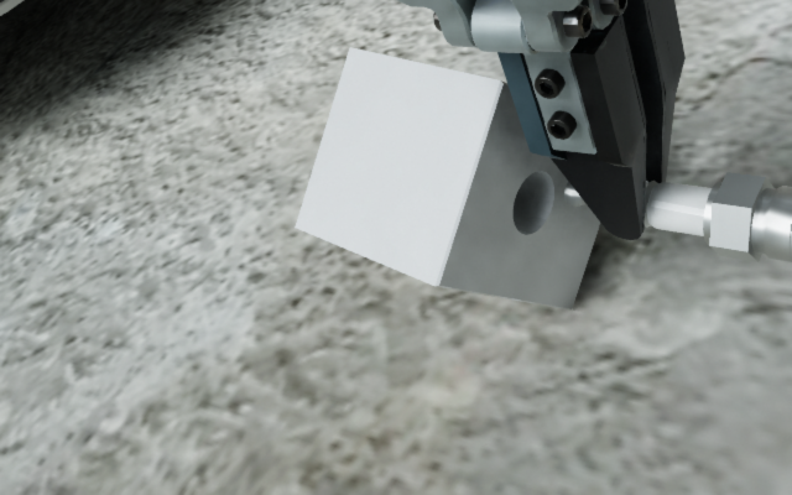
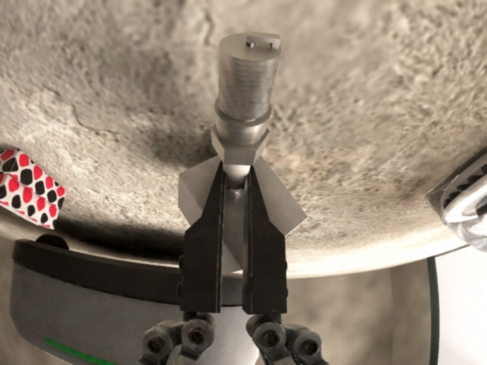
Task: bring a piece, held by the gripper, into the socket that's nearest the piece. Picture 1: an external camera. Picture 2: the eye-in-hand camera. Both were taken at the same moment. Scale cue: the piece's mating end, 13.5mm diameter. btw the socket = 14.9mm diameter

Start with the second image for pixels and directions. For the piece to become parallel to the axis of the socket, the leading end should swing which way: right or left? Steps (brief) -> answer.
Leading end at (234, 191)
50 mm back along its center line: (242, 116)
If it were straight, that would be at (273, 123)
The difference has a component of 30.9 px left
At about 3.33 px/mm, that's 30.9 / 3.33 = 9.3 mm
Its tail end leans asin(9.3 / 50) = 11° that way, so its leading end points right
Answer: left

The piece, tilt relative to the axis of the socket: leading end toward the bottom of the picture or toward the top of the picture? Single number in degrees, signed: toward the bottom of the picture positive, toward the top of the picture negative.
1

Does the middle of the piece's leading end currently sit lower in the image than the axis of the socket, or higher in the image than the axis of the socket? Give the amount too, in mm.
3.5 mm higher

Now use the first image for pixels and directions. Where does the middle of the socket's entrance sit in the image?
(534, 203)

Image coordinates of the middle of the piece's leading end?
(569, 192)

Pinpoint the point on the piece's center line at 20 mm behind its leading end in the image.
(651, 204)

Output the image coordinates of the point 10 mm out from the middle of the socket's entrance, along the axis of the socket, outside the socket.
(569, 214)

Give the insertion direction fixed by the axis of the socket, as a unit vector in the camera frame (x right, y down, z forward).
[-0.70, -0.28, 0.66]

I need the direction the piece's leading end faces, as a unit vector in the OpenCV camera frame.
[-0.81, -0.16, 0.56]

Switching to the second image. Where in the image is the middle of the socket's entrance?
(249, 202)

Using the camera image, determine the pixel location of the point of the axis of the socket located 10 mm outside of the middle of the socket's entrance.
(256, 194)

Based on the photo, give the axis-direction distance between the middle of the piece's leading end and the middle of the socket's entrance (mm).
2.9

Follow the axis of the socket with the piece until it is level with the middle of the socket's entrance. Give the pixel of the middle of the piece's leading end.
(232, 193)

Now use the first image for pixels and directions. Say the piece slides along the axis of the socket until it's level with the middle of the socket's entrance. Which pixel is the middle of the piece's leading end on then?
(559, 189)

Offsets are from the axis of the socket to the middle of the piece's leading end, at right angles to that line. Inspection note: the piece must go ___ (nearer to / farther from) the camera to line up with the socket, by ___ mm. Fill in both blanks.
Nearer to, 8.1 mm

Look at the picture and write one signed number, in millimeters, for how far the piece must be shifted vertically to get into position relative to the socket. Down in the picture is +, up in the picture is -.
+4.8 mm
